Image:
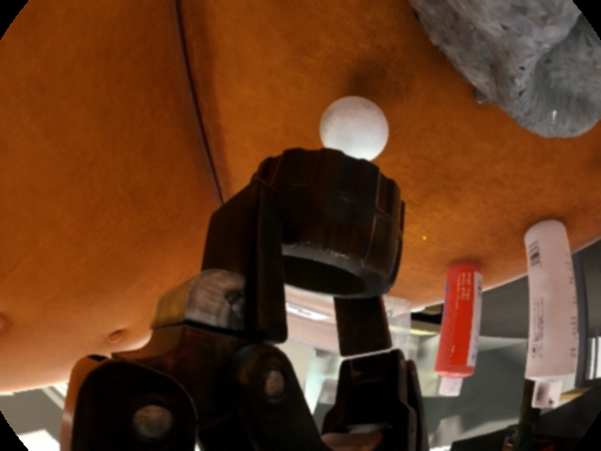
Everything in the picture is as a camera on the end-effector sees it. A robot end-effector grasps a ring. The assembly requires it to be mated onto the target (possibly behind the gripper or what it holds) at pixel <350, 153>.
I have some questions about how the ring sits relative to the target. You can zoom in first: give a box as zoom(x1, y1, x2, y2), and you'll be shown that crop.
zoom(240, 110, 490, 360)
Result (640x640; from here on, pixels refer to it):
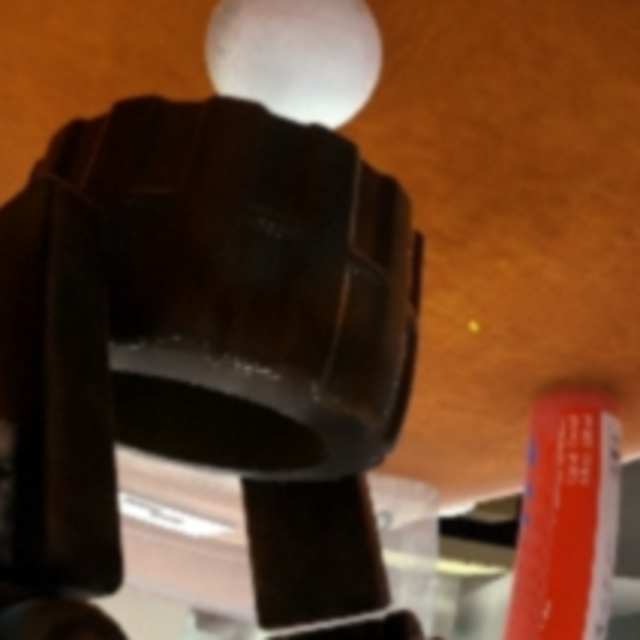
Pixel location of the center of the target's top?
[283, 109]
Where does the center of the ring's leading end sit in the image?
[223, 234]
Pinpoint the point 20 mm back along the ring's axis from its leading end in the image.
[196, 351]
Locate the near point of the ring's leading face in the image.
[245, 92]
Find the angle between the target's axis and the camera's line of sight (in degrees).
45
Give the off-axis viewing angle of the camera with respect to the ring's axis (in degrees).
57
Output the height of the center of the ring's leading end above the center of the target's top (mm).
34
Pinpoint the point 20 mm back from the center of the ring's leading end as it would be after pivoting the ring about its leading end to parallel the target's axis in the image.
[195, 351]
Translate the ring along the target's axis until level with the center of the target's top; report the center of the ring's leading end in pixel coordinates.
[256, 86]
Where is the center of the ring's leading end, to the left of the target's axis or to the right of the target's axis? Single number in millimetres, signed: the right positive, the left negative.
-6
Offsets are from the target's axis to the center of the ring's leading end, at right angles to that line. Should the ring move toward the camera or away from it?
away
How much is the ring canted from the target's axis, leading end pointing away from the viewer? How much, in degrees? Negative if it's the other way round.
0
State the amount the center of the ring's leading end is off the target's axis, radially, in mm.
8
